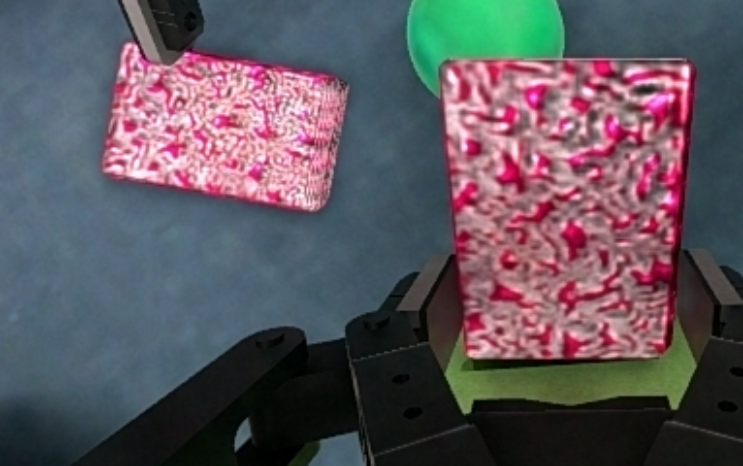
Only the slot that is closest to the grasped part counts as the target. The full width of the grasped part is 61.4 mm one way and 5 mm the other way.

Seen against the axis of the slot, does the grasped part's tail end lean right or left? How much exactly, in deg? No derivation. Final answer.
right, 1°
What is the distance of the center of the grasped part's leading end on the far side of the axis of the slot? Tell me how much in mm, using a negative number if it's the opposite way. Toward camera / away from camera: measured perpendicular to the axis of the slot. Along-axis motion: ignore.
-2.3
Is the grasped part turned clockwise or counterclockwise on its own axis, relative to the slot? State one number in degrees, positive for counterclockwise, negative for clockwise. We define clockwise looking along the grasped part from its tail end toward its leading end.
-3
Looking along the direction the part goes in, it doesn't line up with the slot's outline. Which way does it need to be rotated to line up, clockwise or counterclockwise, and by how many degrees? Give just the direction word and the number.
counterclockwise 3
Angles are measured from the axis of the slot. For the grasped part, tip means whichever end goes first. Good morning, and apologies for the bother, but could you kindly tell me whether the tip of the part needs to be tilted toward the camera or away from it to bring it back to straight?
Away
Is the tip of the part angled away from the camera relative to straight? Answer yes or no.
no
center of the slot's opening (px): (564, 357)
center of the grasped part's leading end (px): (570, 356)
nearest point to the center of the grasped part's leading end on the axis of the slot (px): (564, 351)
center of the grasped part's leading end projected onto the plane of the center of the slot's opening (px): (570, 362)
